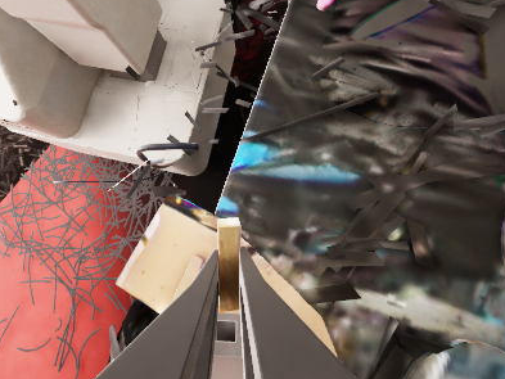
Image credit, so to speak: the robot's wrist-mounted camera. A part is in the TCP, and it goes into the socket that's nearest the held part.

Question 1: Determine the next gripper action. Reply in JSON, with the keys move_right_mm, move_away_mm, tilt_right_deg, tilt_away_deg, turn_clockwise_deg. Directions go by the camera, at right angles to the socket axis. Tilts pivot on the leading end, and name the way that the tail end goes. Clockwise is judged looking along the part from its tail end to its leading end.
{"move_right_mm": -1.9, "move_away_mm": -2.7, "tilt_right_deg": 1, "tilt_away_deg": -6, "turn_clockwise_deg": 10}

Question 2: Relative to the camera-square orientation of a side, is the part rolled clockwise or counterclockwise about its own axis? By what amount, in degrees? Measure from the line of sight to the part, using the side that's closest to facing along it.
5 degrees counterclockwise
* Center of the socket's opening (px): (225, 330)
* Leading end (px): (229, 303)
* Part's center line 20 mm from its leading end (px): (229, 271)
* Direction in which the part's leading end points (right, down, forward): [-0.01, 0.98, 0.19]
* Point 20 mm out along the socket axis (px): (225, 303)
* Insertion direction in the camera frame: [-0.03, 0.95, 0.30]
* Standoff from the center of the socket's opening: 16.4 mm
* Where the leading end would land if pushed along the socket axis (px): (228, 325)
